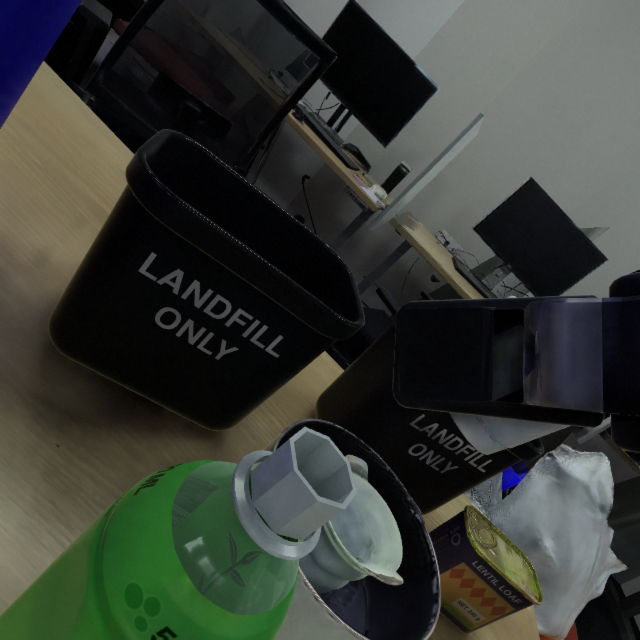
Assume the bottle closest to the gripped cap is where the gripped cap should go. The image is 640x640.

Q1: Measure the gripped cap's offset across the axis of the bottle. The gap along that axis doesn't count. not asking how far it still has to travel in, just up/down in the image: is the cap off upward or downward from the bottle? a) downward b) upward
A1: a
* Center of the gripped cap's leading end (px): (459, 392)
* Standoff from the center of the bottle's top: 41.9 mm
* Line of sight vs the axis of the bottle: 56°
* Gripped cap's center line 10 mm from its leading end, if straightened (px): (494, 366)
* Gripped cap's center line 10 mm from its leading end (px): (500, 375)
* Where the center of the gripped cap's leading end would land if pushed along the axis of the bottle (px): (337, 483)
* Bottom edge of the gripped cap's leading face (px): (490, 452)

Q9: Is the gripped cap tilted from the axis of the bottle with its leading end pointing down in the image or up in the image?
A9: Up

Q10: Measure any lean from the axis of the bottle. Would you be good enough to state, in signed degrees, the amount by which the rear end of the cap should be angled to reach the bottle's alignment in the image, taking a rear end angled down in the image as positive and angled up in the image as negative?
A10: -13°
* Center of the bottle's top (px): (323, 465)
